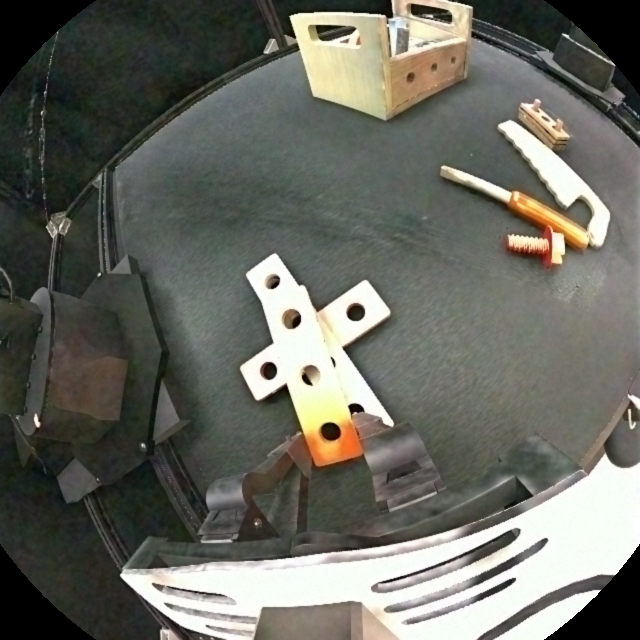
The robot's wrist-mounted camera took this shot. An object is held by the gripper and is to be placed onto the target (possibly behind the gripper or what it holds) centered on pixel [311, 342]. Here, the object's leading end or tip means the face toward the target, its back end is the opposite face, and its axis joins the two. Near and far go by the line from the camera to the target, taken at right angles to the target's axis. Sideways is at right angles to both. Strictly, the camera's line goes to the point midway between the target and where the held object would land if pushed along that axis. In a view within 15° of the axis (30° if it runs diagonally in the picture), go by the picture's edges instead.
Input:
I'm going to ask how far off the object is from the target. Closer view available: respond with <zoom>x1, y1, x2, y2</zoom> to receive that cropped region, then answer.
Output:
<zoom>190, 190, 580, 580</zoom>
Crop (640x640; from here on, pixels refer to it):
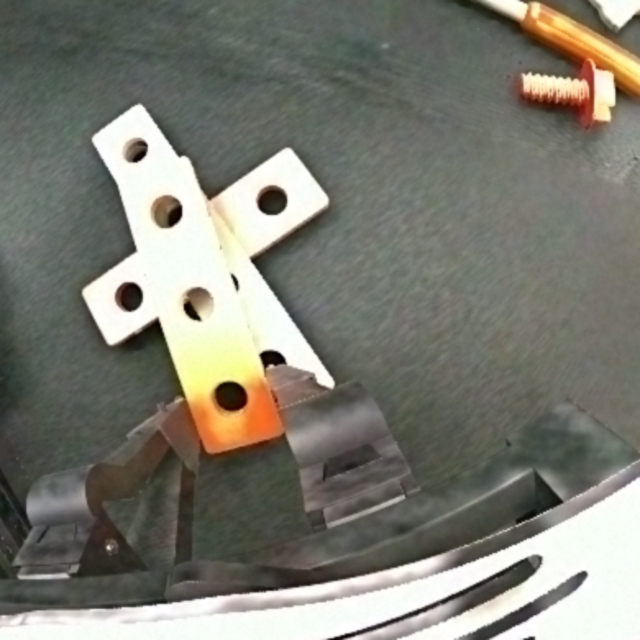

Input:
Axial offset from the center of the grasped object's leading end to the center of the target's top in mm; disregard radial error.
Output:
8 mm

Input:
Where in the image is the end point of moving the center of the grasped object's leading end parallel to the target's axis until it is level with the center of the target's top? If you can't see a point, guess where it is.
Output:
[204, 306]

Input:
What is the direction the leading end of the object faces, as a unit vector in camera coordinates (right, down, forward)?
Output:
[0.18, 0.18, 0.97]

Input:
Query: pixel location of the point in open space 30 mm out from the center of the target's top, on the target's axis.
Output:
[176, 233]

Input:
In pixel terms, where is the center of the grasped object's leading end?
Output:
[199, 305]

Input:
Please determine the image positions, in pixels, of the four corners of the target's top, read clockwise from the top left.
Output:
[89, 137], [139, 100], [339, 386], [273, 429]

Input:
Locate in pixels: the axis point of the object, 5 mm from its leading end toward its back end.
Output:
[196, 305]

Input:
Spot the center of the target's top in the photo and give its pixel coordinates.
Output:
[198, 249]

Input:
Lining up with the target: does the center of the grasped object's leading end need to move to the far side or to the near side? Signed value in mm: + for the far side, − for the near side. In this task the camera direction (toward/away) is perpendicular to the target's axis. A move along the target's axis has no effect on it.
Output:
+12

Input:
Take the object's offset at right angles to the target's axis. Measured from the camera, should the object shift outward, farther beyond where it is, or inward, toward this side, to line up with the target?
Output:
Outward

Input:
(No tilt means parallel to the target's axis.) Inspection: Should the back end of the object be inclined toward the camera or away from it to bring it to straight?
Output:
The back end should be inclined 3.3° away from the camera.

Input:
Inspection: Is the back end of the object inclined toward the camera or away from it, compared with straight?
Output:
The back end is inclined 3.3° toward the camera.

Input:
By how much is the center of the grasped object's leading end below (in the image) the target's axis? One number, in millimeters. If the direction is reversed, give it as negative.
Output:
+19

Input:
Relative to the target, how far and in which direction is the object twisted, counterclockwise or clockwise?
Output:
It's twisted 14.9° clockwise.

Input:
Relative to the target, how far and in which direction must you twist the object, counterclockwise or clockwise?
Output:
Twist it 14.9° counterclockwise.
